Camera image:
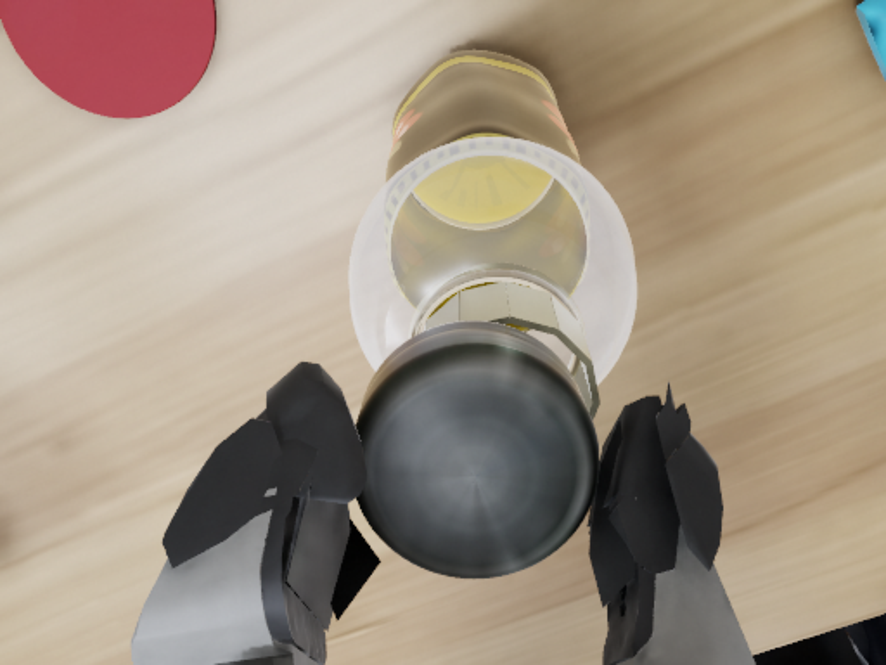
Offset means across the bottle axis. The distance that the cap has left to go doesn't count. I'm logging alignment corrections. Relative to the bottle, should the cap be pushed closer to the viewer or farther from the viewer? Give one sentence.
It should be pushed closer to the viewer.
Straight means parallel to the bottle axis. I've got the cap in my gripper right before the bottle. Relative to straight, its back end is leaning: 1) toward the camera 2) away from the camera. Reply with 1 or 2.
1
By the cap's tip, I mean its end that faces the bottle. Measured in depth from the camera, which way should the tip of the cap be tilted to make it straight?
Toward the camera
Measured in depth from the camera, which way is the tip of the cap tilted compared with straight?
Away from the camera
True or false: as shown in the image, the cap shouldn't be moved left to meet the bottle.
True
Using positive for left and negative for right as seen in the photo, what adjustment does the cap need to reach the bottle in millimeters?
-6.4 mm
